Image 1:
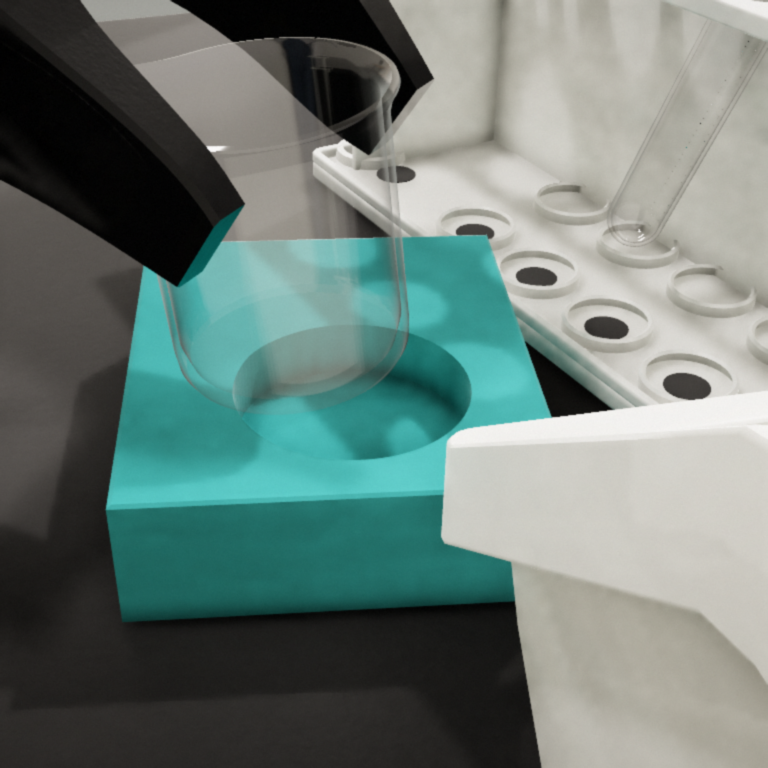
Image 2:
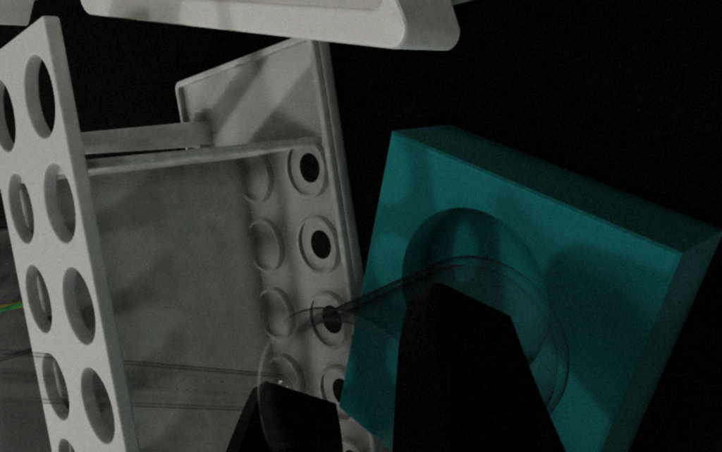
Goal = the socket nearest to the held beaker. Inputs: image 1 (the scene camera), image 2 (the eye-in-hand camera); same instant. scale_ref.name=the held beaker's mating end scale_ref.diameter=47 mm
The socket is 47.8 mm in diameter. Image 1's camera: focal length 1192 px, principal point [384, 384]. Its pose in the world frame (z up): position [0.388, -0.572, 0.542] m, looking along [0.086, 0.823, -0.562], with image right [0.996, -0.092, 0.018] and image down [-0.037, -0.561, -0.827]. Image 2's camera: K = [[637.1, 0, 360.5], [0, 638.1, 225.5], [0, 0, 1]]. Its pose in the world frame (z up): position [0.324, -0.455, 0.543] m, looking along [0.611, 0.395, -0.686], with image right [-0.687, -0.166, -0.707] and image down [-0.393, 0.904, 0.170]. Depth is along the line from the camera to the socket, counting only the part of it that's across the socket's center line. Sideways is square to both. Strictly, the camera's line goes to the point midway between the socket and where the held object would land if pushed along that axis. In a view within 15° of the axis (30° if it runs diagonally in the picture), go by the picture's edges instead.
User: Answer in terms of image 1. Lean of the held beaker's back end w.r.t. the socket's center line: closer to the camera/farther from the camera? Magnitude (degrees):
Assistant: 1° closer
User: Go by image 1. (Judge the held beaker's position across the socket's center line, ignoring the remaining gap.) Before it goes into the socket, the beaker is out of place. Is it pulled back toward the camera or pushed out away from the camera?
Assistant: Pushed out
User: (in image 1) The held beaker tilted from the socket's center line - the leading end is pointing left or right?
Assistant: Right
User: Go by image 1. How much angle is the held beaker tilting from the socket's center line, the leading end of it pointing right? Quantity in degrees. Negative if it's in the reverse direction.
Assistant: 6
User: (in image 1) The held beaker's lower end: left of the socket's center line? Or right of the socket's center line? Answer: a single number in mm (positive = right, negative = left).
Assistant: -11.3
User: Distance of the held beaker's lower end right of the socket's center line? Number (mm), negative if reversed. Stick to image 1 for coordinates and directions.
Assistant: -11.3
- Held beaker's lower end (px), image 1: [295, 349]
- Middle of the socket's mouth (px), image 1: [351, 386]
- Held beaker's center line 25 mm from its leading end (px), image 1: [277, 239]
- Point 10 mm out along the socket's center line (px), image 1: [351, 344]
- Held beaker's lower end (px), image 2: [484, 341]
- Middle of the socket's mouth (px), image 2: [468, 295]
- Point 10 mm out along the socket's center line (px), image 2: [445, 305]
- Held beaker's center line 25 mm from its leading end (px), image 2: [431, 377]
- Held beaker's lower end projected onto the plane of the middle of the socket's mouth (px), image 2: [496, 335]
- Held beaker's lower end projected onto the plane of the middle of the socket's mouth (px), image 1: [295, 371]
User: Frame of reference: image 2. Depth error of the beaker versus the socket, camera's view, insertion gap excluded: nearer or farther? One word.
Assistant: nearer
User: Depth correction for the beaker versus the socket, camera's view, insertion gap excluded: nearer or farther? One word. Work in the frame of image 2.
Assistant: farther
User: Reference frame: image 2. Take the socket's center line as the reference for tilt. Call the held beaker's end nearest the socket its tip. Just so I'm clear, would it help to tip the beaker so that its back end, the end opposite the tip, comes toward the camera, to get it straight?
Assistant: No
